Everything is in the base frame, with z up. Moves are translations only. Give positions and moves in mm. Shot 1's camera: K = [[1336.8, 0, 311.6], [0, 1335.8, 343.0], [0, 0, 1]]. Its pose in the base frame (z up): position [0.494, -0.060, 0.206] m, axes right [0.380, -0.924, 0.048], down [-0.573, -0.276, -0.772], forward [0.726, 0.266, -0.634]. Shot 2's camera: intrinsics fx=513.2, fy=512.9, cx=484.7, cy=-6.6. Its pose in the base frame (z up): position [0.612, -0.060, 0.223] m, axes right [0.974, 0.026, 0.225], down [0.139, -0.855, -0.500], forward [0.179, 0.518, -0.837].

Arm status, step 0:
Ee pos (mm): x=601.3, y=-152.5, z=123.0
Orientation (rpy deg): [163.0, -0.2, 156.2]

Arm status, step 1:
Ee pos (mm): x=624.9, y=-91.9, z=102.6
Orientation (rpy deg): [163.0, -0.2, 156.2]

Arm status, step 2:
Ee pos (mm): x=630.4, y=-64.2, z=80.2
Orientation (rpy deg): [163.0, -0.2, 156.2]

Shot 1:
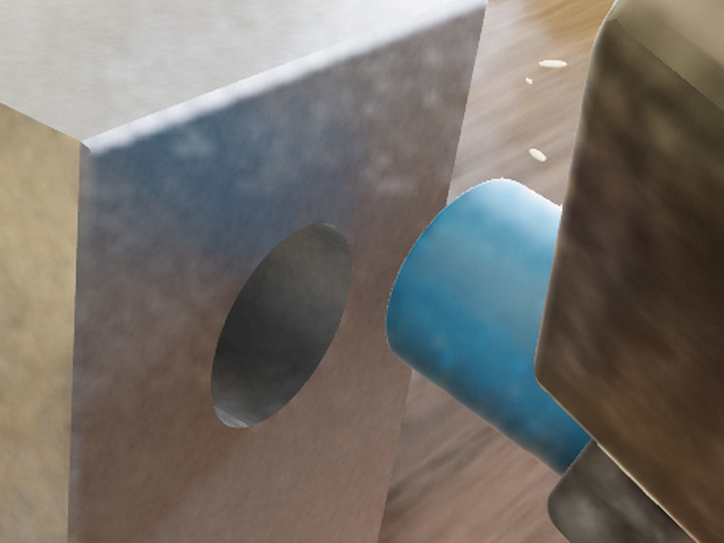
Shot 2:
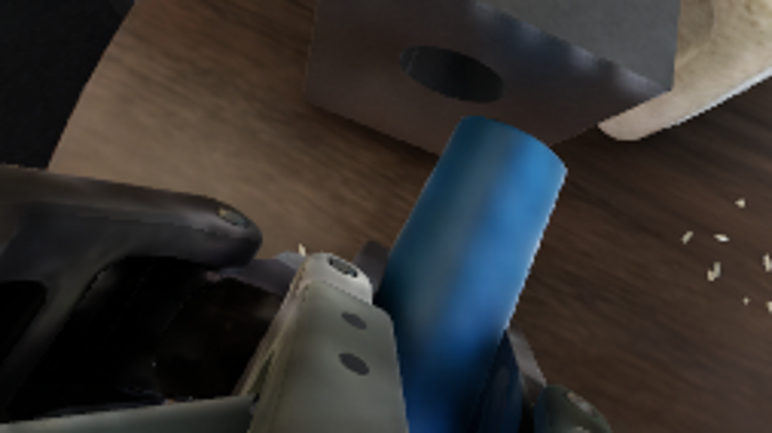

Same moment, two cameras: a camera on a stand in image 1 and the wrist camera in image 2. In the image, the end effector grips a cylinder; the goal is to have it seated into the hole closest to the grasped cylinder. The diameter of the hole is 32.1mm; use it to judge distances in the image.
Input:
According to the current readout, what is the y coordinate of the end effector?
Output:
-64.2 mm

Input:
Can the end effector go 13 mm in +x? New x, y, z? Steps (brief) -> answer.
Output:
Now at x=630.4, y=-64.2, z=80.2
Move by x=13.0, y=0.0, z=0.0
x: 630.4 + 13.0 = 643.4
y: -64.2 + 0.0 = -64.2
z: 80.2 + 0.0 = 80.2
Final answer: x=643.4, y=-64.2, z=80.2
